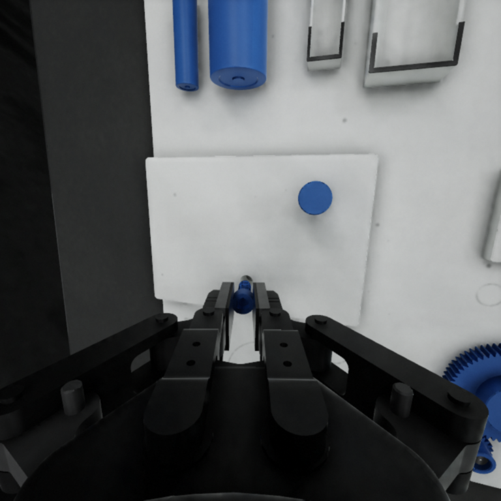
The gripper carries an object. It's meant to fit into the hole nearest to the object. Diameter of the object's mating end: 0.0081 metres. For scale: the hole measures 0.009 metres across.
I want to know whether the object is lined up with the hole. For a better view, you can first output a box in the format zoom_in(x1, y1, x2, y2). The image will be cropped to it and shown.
zoom_in(200, 230, 300, 330)
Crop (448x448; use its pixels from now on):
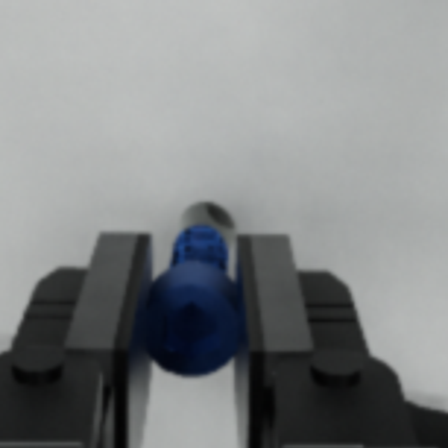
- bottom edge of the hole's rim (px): [206, 258]
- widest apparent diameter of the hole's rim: 58 px
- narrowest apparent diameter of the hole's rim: 52 px
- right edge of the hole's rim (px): [235, 233]
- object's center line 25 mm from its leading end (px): [192, 321]
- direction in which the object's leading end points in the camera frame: [0.02, -0.23, 0.97]
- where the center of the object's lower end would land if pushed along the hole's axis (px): [217, 231]
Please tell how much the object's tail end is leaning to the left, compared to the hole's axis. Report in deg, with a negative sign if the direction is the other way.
-14
